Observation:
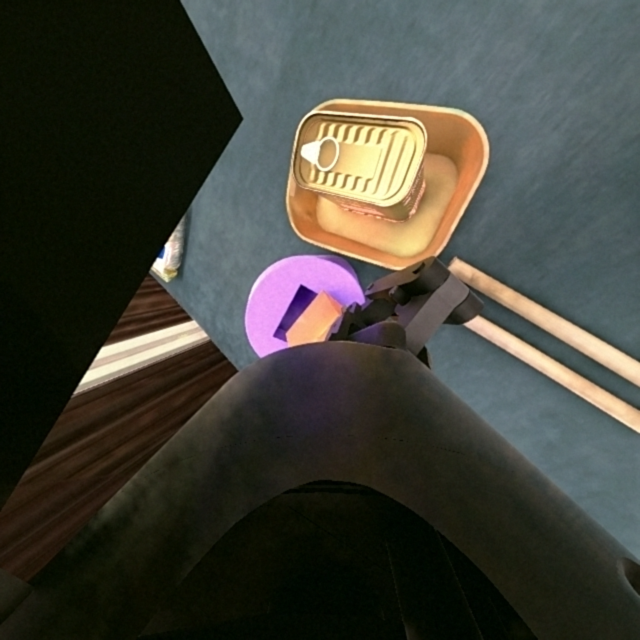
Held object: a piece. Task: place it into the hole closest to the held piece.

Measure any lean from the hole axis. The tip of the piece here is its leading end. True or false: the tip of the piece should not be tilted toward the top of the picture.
True
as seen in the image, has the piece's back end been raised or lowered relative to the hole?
it's been lowered.
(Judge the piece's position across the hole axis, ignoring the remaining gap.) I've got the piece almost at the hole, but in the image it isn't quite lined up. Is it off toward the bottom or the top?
bottom
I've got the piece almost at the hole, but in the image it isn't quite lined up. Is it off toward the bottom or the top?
bottom
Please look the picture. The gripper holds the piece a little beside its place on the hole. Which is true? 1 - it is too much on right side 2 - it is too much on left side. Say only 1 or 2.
1
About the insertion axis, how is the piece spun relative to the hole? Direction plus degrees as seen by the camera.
CW 9°
